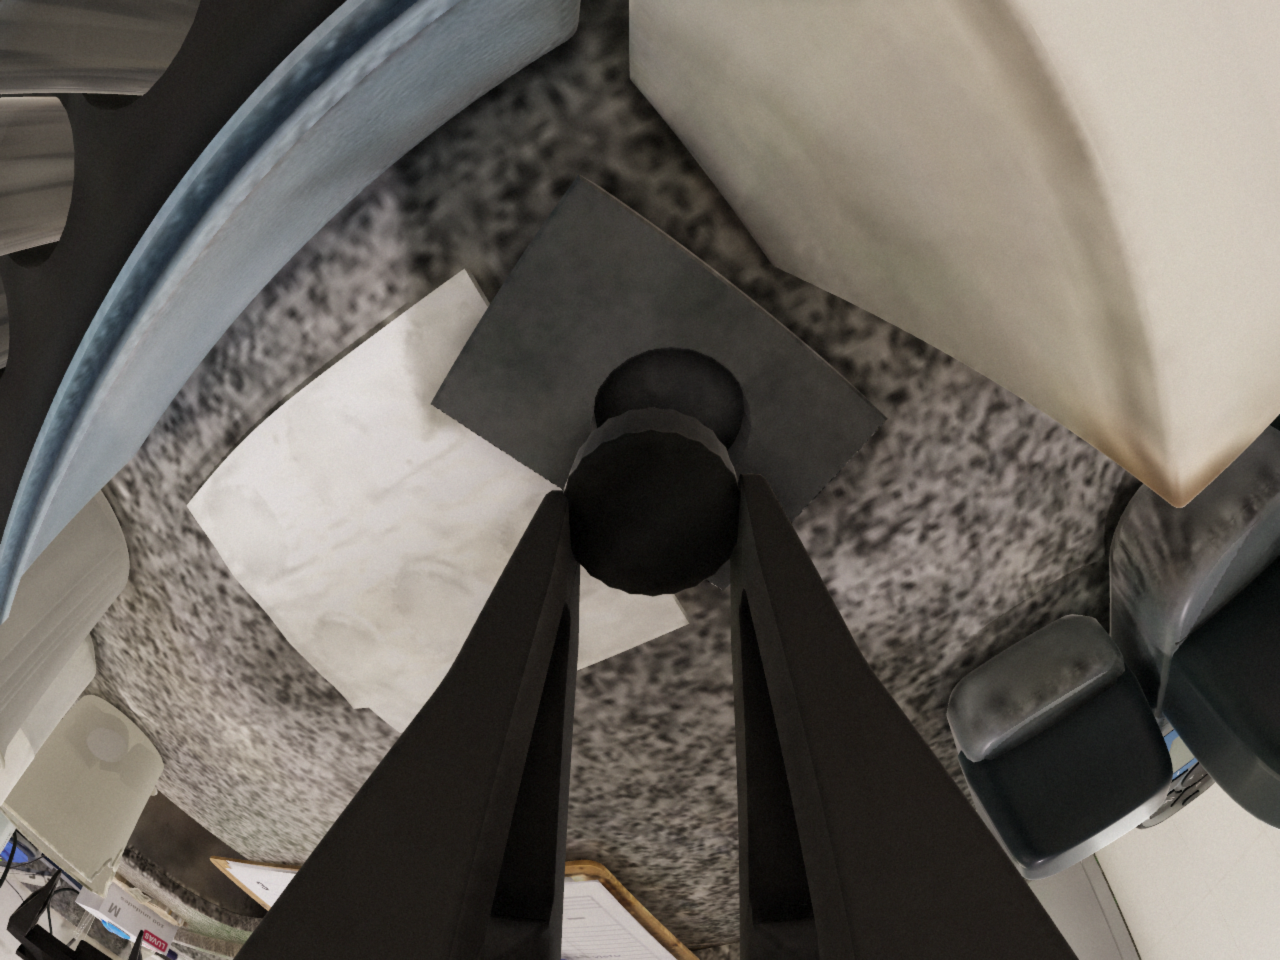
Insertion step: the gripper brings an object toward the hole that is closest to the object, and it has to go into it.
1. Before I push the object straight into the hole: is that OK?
No. Tilt the object's rear end 4° farther from the camera, pivoting on its leading end. Shift the object 0.0035 m right and 0.0053 m closer to the camera. Then slide it straight in.

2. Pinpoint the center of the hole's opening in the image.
(670, 426)

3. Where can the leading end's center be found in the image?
(652, 484)

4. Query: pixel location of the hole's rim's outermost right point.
(751, 422)

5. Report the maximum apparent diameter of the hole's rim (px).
161 px

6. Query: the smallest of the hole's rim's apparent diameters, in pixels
149 px

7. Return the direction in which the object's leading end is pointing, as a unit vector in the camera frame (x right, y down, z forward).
[0.02, -0.39, 0.92]

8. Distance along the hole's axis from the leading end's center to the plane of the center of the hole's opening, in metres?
0.0109 m

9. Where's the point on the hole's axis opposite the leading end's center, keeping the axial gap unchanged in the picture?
(673, 452)

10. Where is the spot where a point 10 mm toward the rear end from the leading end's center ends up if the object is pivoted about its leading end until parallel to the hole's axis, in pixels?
(653, 516)

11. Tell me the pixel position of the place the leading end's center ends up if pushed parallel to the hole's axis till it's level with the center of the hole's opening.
(652, 455)
